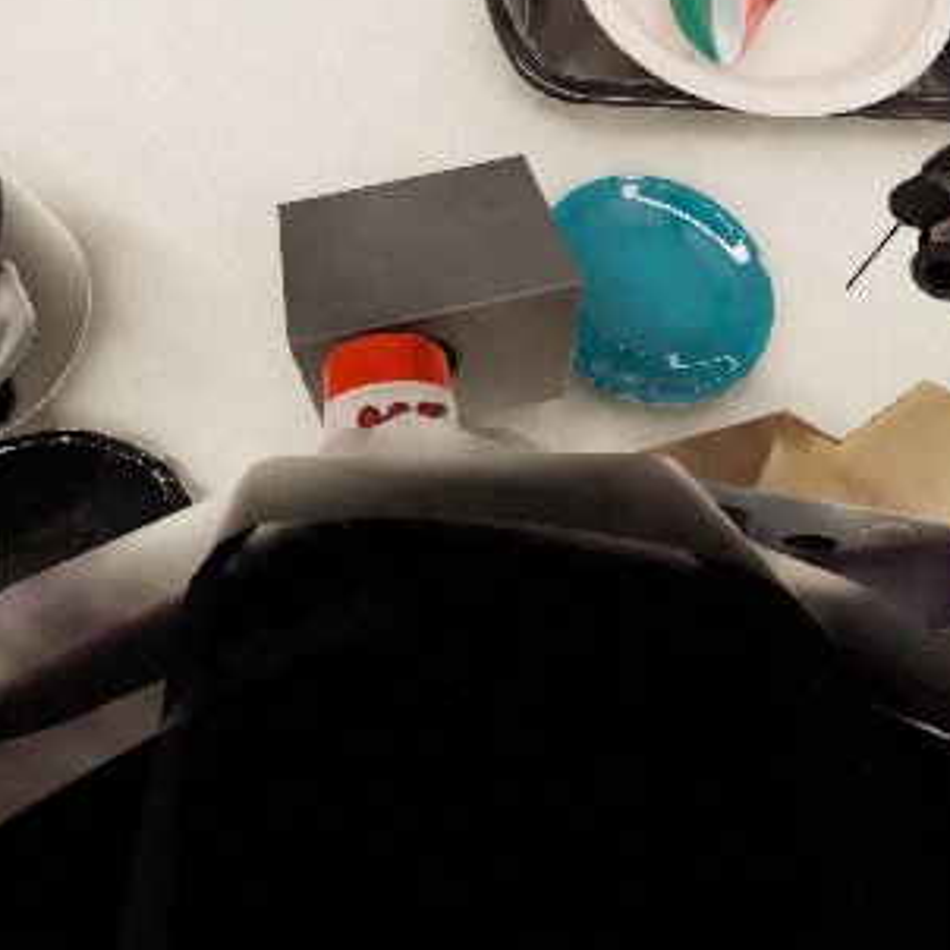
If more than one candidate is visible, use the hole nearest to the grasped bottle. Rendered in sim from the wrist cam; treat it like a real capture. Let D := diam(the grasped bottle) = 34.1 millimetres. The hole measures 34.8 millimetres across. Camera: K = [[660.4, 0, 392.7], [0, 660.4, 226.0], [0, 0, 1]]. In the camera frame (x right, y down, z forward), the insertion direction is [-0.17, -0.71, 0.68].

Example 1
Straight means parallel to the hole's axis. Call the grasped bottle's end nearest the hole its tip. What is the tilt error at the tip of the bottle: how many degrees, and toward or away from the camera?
9° toward the camera
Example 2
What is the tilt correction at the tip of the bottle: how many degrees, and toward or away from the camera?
9° away from the camera
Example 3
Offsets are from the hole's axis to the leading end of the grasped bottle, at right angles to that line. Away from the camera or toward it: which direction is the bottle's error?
Toward the camera.
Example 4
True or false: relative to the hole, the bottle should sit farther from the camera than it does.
True
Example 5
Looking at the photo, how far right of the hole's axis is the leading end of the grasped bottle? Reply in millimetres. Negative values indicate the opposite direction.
-4.4
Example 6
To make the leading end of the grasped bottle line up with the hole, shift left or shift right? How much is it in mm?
Right, 4.4 mm
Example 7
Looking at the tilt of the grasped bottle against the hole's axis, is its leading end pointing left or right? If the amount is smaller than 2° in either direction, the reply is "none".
Right
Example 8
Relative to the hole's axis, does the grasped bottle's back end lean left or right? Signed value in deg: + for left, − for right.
5
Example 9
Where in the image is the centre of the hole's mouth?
(402, 370)
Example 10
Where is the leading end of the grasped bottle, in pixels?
(384, 355)
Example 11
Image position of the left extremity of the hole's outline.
(346, 382)
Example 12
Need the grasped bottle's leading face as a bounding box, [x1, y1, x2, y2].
[327, 329, 441, 377]
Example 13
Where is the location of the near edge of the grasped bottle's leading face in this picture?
(377, 330)
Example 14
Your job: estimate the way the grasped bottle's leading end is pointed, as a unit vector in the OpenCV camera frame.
[-0.10, -0.82, 0.57]
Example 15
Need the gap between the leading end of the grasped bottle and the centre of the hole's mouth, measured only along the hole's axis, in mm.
5.7 mm
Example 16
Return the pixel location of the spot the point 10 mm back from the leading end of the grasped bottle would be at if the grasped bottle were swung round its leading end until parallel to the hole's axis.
(390, 387)
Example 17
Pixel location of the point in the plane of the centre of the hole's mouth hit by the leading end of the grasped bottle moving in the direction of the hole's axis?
(381, 338)
